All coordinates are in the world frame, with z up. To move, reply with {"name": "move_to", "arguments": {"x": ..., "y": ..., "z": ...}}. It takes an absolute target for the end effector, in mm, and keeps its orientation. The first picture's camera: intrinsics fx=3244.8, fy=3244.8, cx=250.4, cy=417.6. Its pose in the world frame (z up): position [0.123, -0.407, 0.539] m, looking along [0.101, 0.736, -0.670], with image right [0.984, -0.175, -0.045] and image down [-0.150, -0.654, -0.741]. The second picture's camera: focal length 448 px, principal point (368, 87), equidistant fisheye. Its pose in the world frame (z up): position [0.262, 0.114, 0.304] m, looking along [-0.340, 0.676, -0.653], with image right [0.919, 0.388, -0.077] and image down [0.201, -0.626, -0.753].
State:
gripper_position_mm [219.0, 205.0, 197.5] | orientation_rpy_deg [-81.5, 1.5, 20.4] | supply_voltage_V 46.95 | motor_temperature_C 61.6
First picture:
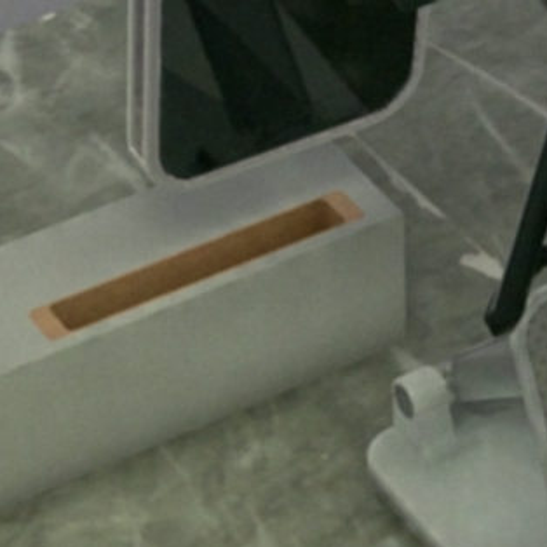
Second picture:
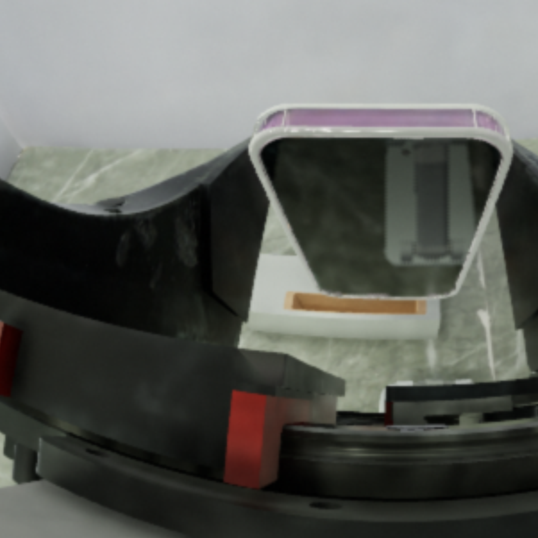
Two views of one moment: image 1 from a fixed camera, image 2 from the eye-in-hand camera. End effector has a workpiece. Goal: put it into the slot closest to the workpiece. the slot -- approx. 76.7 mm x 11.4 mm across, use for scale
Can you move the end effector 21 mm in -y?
{"name": "move_to", "arguments": {"x": 219.0, "y": 184.0, "z": 197.5}}

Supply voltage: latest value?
46.95 V
